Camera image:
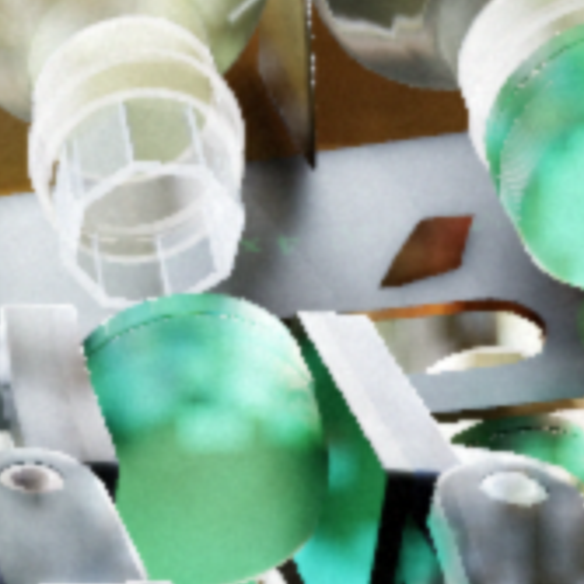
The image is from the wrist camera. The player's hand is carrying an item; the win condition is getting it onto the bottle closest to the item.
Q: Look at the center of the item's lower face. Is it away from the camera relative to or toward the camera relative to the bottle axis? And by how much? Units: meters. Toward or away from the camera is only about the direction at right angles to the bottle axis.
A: 0.0023 m away

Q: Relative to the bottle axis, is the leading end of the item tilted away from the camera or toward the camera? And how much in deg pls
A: 0.8° toward

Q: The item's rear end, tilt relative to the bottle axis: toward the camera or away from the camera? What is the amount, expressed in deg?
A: 0.8° away

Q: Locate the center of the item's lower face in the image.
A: [180, 390]

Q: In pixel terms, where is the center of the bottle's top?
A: [152, 239]

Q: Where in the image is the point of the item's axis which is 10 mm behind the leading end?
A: [192, 455]

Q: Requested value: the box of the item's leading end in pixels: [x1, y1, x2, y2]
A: [58, 290, 303, 479]

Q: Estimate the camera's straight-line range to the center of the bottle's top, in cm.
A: 19.0 cm

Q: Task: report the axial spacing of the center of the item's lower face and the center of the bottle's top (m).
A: 0.0240

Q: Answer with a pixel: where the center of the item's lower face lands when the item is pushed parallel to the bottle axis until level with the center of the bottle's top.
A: [154, 256]

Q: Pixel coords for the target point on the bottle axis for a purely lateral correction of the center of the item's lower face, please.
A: [177, 372]
